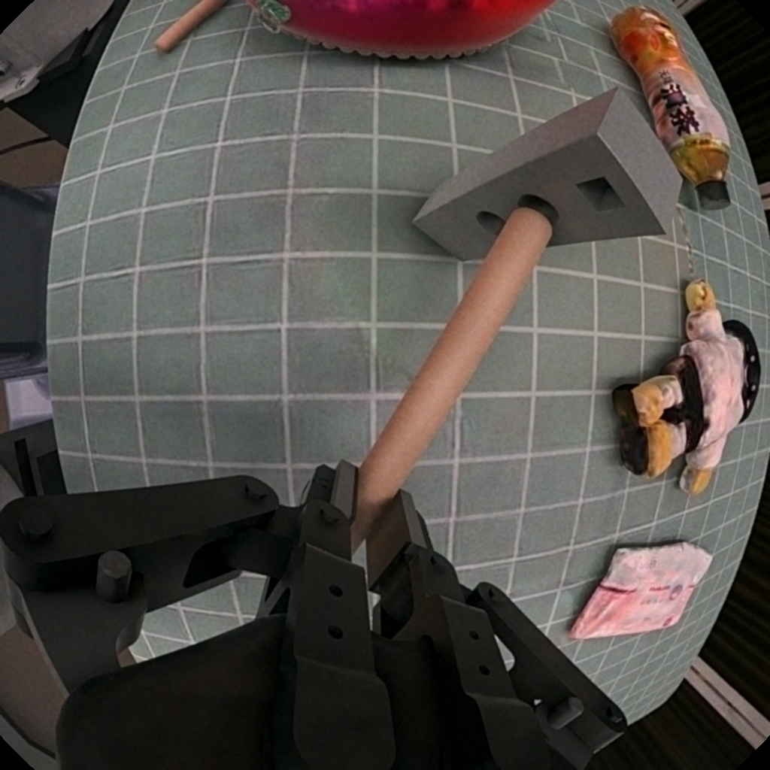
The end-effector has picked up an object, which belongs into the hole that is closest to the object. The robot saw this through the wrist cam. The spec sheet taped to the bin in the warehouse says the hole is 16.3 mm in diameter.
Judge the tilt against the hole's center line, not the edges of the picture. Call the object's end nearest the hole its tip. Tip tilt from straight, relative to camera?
5° toward the camera.

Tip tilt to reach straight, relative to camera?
5° away from the camera.

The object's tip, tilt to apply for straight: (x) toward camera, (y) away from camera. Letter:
y

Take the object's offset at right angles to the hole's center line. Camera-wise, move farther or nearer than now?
Nearer

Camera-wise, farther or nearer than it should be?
Farther

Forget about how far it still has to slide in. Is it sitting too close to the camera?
No
